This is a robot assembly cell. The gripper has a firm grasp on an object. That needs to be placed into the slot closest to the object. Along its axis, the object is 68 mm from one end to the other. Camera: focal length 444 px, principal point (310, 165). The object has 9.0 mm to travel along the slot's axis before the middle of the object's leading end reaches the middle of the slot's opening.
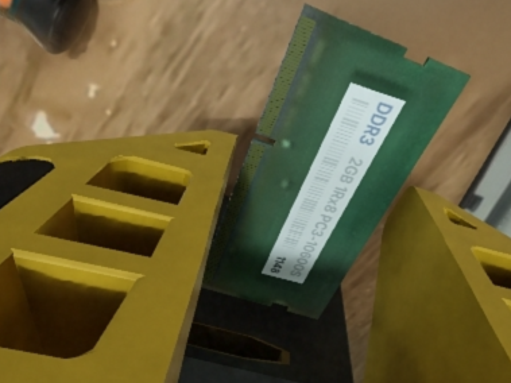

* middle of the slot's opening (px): (212, 338)
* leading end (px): (258, 301)
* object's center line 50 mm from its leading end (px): (344, 131)
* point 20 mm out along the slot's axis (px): (236, 274)
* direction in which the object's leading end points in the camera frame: [-0.37, 0.78, 0.51]
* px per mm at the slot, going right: 4.3
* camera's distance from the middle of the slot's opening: 11.4 cm
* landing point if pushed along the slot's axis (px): (247, 328)
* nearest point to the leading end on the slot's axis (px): (222, 310)
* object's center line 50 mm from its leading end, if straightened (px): (336, 116)
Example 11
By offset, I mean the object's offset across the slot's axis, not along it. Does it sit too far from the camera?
Yes.
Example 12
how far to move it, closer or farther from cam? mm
closer, 6.9 mm
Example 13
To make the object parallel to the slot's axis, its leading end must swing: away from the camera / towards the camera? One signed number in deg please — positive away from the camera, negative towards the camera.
-7
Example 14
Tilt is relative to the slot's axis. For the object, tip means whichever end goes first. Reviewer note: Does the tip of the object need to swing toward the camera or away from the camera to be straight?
The tip needs to swing 7° toward the camera.
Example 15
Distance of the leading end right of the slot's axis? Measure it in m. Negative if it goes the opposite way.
0.0070
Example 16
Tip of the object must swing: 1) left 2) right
2
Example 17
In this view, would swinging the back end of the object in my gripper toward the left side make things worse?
No
